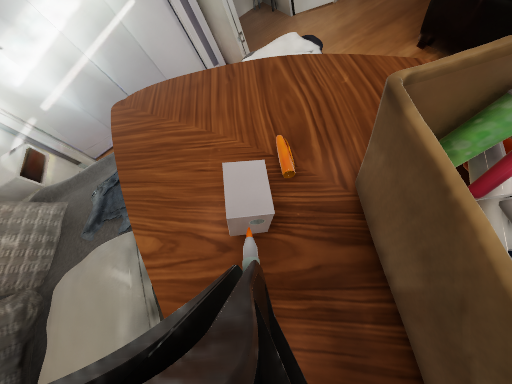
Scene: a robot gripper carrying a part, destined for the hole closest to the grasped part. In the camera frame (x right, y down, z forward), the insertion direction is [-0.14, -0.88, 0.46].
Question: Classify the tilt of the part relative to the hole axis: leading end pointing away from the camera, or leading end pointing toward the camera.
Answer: away
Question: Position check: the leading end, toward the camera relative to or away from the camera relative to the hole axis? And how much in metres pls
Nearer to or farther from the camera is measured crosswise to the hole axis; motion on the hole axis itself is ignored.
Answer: Hard to tell from this view: probably between 0.0120 m toward and 0.0010 m toward. I'd look again from closer, or from another side.
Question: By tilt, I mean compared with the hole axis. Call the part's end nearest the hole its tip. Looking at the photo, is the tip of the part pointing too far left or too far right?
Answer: It's pointing too far right.
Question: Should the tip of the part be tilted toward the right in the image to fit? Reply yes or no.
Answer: no
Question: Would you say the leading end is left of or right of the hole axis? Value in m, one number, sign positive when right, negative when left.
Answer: -0.0070
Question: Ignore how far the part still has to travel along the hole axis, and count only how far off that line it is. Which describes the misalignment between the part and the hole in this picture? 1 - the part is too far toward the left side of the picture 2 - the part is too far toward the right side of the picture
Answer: 1
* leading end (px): (248, 227)
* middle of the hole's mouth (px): (257, 221)
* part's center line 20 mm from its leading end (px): (250, 252)
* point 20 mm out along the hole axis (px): (260, 247)
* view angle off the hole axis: 72°
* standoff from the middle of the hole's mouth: 0.0046 m
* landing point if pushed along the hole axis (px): (248, 221)
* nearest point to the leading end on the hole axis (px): (258, 227)
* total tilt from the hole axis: 13°
